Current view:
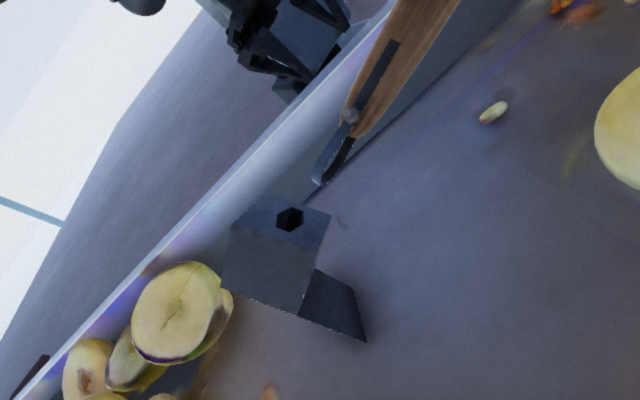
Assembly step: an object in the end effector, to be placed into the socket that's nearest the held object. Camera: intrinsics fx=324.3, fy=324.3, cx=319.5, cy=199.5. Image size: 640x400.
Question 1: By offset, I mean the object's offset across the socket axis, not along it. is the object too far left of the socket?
no
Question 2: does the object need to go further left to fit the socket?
yes
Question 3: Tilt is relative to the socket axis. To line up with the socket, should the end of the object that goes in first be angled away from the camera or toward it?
away
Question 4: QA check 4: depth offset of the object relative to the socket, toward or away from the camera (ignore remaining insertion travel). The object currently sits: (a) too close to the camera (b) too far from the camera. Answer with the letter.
a
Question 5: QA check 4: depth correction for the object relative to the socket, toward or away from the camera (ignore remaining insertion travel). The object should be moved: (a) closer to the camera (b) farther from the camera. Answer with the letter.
b
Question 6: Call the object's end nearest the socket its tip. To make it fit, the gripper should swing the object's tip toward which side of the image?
Right
